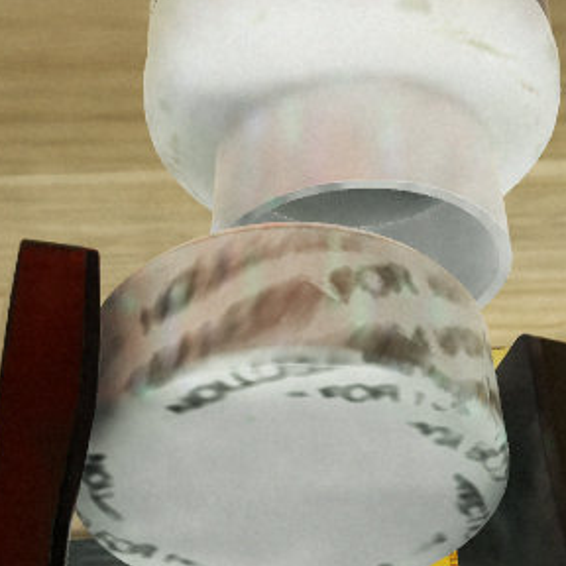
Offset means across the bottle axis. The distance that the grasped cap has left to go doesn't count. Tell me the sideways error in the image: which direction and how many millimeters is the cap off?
Left, 7.3 mm
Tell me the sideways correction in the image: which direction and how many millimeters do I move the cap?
Right, 7.3 mm
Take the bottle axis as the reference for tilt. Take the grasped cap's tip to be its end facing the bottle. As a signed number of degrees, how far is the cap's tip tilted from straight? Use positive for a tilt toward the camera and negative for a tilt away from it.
-8.7°
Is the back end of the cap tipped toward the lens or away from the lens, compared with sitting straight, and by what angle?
Toward the lens, 8.7°
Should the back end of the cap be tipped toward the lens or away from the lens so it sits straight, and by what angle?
Away from the lens, 8.7°
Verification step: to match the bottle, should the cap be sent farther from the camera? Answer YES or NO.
YES
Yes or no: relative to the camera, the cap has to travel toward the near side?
No
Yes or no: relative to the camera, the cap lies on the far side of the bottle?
No
